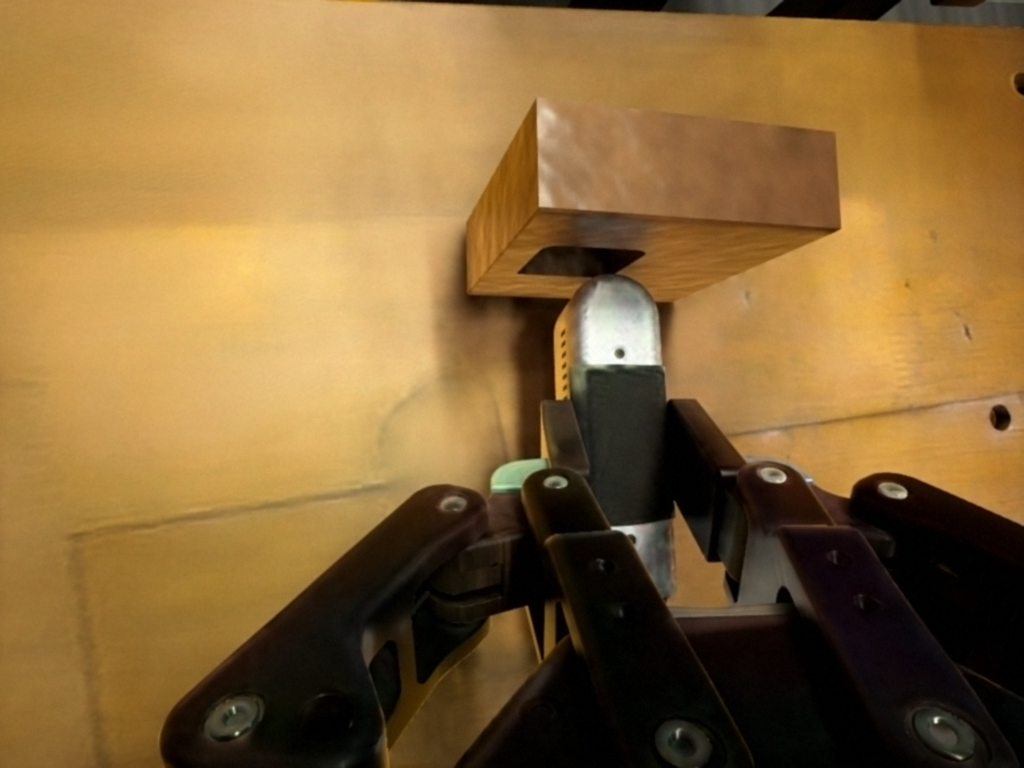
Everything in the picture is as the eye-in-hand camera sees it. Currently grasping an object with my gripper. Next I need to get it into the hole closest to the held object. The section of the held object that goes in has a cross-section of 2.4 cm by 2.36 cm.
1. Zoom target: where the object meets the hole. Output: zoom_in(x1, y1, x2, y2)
zoom_in(320, 180, 740, 600)
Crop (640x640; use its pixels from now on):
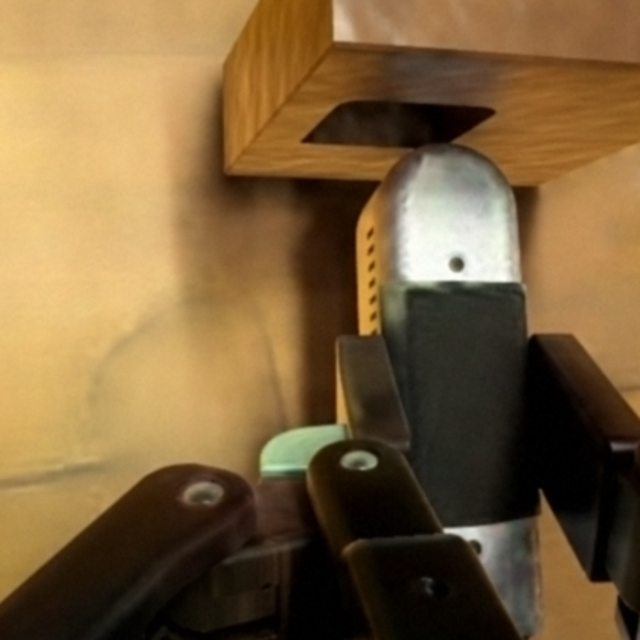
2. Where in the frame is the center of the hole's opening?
(395, 126)
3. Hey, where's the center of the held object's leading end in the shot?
(430, 160)
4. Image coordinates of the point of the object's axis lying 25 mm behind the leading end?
(438, 300)
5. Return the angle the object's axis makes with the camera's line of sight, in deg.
72
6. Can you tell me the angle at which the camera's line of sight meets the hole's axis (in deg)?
75
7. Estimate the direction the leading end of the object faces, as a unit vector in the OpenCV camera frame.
[-0.03, -0.98, 0.18]
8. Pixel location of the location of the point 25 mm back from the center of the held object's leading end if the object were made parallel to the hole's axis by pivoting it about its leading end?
(434, 302)
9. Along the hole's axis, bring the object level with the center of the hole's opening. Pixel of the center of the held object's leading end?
(430, 149)
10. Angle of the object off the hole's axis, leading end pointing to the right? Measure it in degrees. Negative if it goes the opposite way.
-1
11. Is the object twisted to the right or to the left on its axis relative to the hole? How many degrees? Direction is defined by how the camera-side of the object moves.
8° left
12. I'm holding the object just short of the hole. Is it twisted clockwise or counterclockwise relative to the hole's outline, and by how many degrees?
Counterclockwise, 8 degrees.
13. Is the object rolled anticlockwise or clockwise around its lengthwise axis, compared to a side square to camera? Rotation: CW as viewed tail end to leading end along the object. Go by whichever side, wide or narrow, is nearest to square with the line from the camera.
Clockwise
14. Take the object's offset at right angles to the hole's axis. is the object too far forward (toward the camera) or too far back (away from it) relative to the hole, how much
too far back, 16.1 mm
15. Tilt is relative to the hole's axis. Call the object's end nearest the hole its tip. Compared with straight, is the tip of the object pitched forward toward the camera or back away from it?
The tip is pitched back away from the camera.
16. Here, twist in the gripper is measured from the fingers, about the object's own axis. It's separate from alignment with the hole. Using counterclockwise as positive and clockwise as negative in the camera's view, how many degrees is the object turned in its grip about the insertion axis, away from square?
-5°
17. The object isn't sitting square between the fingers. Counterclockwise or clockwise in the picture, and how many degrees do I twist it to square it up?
Counterclockwise, 5°
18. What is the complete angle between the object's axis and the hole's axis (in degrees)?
5
